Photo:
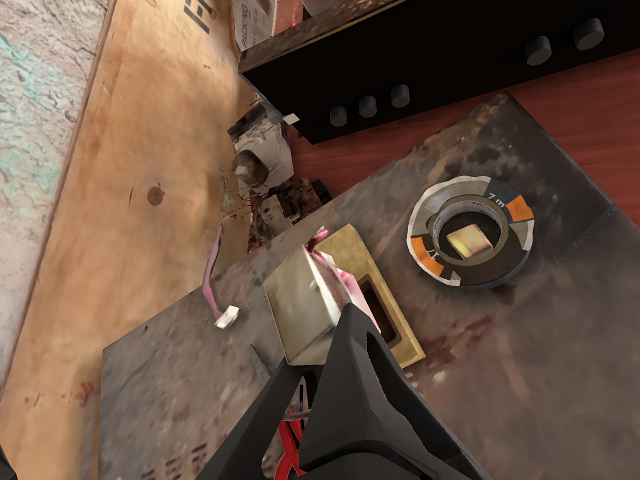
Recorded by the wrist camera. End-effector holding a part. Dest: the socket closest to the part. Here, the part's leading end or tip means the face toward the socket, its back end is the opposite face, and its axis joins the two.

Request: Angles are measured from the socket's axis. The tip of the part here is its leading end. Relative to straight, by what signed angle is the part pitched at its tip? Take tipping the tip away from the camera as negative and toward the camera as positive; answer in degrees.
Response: +6°
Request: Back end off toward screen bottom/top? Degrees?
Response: Toward screen bottom, 5°
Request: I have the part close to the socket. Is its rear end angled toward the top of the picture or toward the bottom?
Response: Bottom
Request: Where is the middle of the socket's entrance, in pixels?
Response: [366, 318]
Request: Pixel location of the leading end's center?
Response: [352, 314]
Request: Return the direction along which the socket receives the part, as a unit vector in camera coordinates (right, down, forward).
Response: [0.48, 0.31, 0.82]
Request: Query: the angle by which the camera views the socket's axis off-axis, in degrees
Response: 22°
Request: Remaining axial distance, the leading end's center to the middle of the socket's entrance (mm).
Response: 18.7 mm
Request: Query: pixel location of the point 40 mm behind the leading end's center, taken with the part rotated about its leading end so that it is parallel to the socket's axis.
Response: [315, 302]
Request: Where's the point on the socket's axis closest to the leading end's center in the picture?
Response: [353, 314]
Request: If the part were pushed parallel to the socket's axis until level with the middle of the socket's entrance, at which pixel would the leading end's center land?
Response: [365, 318]
